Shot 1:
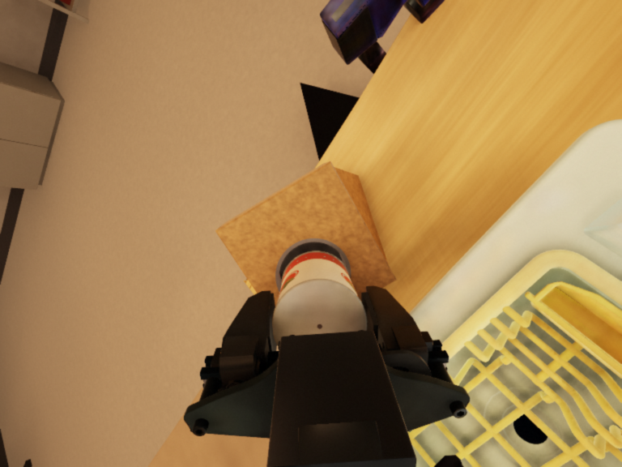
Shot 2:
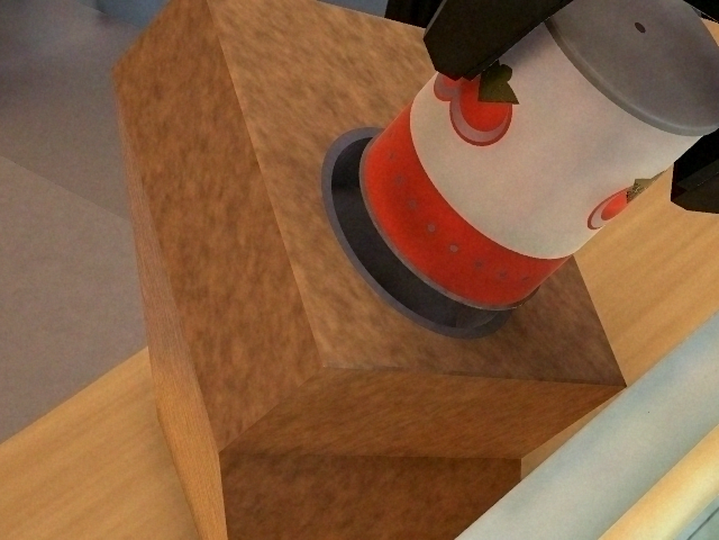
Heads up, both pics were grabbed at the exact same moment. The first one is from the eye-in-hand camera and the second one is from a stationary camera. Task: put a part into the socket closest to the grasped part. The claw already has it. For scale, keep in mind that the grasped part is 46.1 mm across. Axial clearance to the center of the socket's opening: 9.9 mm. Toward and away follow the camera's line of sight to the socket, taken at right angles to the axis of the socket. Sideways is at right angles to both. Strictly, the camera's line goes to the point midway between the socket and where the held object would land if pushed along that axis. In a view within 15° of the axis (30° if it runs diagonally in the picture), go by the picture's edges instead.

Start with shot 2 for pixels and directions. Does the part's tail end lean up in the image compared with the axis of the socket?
Yes

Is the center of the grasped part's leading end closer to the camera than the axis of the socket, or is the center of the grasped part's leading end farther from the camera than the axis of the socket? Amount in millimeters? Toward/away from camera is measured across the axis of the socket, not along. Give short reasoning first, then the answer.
Shot 2: leading end at (453, 216), socket at (422, 230)
Shot 1: leading end at (316, 284), socket at (313, 275)
Let g be the gap along the axis, d the offset away from shot 2's camera, and s the offset downward in shot 2
s ≈ 2.0 mm
In shot 2 it looks 6.7 mm out along the axis: 0.82 g + 0.57 d = 6.7
In shot 1 it looks 6.2 mm out along the axis: 0.32 g - 0.68 d + 0.66 s = 6.2
Solving: g = 9.9 mm, d = -2.5 mm
So: Closer, 2.5 mm

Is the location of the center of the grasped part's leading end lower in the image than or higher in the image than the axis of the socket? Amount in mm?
Lower, 2.0 mm

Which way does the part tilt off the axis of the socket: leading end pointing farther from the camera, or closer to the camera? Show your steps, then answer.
If it were straight, the part would be seen about 56° from end-on
It's seen about 54° from end-on
Its tail end leans 56 - 54 = 2° closer to the camera, so its leading end points farther from the camera
So: Farther
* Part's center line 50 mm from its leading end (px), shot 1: (318, 317)
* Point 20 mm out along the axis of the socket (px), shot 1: (316, 285)
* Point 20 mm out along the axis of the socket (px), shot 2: (483, 177)
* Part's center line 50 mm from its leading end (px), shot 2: (607, 60)
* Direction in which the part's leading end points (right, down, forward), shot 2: [-0.54, 0.56, 0.63]
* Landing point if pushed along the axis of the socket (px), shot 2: (423, 242)
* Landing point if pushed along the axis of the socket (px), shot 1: (314, 279)
